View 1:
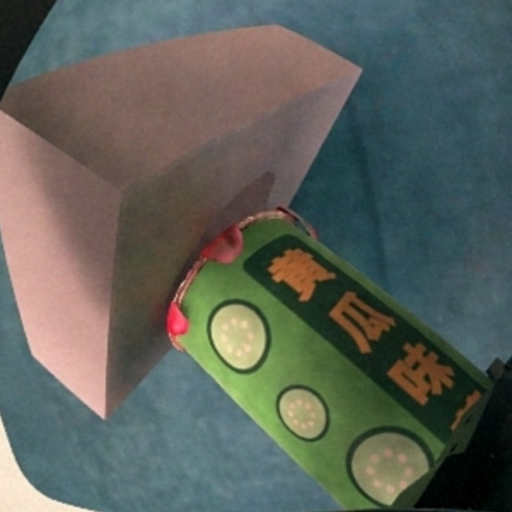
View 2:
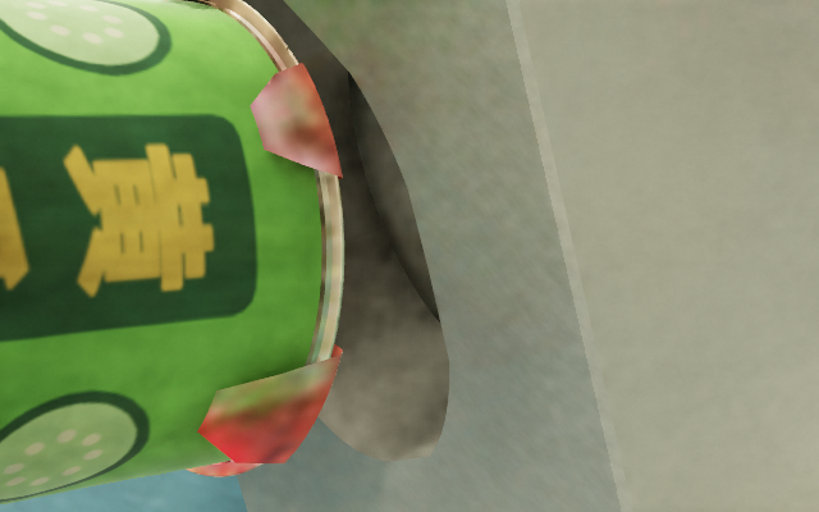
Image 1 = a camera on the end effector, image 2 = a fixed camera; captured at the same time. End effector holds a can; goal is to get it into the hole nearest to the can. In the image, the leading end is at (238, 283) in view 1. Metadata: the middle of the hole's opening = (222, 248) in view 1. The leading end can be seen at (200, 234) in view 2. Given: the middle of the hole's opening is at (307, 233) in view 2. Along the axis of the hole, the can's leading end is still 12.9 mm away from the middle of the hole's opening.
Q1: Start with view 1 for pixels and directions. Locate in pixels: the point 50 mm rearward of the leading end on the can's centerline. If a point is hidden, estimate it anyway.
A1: (334, 367)
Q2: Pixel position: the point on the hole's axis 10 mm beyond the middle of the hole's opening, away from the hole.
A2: (242, 263)
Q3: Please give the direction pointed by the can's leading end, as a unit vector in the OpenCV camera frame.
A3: [-0.66, -0.61, 0.43]
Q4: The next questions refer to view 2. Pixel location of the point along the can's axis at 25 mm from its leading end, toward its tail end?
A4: (36, 245)
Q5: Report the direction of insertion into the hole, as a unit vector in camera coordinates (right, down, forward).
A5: [0.84, -0.33, 0.43]
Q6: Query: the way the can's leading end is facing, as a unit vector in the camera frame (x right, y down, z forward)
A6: [0.75, -0.07, 0.66]
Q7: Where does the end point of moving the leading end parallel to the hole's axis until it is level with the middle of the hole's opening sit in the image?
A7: (281, 205)
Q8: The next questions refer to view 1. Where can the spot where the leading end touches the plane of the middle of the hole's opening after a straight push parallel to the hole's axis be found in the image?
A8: (212, 264)
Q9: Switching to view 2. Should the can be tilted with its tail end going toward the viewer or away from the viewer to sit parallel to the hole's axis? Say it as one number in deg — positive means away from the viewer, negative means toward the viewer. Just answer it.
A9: +16
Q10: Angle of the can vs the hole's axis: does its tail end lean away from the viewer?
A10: no
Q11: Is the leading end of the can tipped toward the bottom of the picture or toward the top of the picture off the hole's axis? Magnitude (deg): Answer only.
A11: down, 13 deg
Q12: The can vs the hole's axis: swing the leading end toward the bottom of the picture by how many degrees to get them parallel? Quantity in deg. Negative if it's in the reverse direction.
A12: -13
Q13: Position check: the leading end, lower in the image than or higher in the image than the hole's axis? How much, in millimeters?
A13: higher, 5.0 mm
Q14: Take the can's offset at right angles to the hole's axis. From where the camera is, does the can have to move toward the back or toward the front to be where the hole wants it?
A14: front
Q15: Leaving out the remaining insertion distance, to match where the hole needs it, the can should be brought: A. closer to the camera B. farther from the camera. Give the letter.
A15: A
